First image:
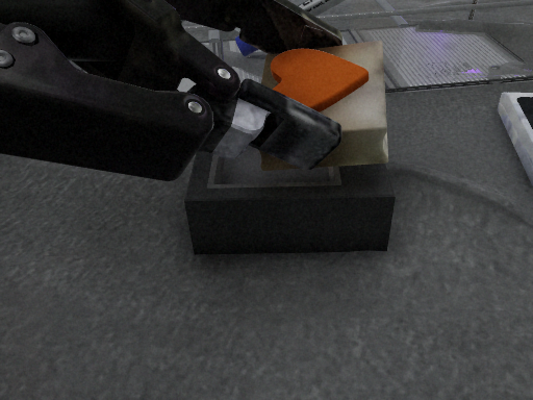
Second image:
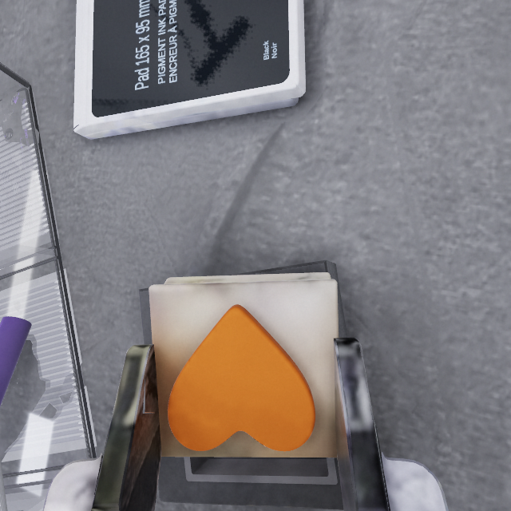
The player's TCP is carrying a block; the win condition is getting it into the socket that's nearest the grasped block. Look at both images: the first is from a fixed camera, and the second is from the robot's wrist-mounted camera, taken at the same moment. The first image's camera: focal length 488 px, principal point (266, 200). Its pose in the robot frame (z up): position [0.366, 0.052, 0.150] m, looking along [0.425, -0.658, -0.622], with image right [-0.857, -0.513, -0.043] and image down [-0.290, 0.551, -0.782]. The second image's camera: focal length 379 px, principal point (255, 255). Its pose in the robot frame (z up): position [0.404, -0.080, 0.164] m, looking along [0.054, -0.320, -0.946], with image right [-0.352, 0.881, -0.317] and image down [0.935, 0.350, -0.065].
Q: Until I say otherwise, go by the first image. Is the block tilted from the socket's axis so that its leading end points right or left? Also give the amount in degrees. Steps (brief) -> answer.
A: Leading end at (325, 121)
20 mm back along its center line: (319, 83)
If it were straight, that would be at (327, 75)
The difference has a component of 8.9 px left
At about 2.65 px/mm, that's 8.9 / 2.65 = 3.4 mm
Its back end leans asin(3.4 / 20) = 10° that way, so its leading end points right
Final answer: Right, 10 deg
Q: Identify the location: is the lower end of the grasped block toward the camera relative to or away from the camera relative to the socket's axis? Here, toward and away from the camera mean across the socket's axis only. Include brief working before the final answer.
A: The first image: leading end at (325, 121), socket at (274, 148)
The second image: leading end at (250, 350), socket at (247, 403)
Let g be the gap along the axis, d the offset away from the first image's camera, and s the offset to the right in the first image
s ≈ 22.0 mm
In the first image it looks 10.0 mm out along the axis: 0.84 g + 0.54 d - 0.03 s = 10.0
In the second image it looks -11.4 mm across the axis (down is positive): -0.6 d - 0.8 s = -11.4
Solving: g = 19.3 mm, d = -10.3 mm
Final answer: Toward
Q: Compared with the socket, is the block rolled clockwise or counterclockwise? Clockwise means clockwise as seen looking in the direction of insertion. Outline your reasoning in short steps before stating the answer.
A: Across its leading end, its midline runs from (268, 126) to (386, 116)
Matched to the socket, that would run from (268, 131) to (385, 111)
So it's rolled about 7° clockwise
Final answer: Clockwise
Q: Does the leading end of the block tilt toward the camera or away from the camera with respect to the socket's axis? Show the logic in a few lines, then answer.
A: Leading end at (325, 121)
20 mm back along its center line: (319, 83)
If it were straight, that would be at (327, 75)
The difference has a component of 5.1 px toward the camera
At about 1.14 px/mm, that's 5.1 / 1.14 = 4.5 mm
Its back end leans asin(4.5 / 20) = 13° that way, so its leading end points away from the camera
Final answer: Away
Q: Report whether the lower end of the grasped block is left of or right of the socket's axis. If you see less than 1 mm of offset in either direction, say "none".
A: Right
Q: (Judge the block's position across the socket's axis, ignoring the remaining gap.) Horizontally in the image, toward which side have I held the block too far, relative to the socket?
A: The right.
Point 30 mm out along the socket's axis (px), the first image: (272, 87)
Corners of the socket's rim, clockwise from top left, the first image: (224, 121), (325, 118), (335, 181), (213, 184)
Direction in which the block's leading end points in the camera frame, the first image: [0.22, 0.61, 0.76]
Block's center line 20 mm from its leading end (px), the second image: (244, 374)
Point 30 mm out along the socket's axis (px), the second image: (212, 435)
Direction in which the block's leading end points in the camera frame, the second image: [0.08, -0.07, 0.99]
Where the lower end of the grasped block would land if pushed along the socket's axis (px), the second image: (268, 340)
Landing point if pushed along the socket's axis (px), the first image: (324, 161)
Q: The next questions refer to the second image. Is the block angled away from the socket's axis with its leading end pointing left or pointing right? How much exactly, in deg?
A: Left, 14 deg
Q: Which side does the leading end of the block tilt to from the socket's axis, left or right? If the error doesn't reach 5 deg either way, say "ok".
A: Left
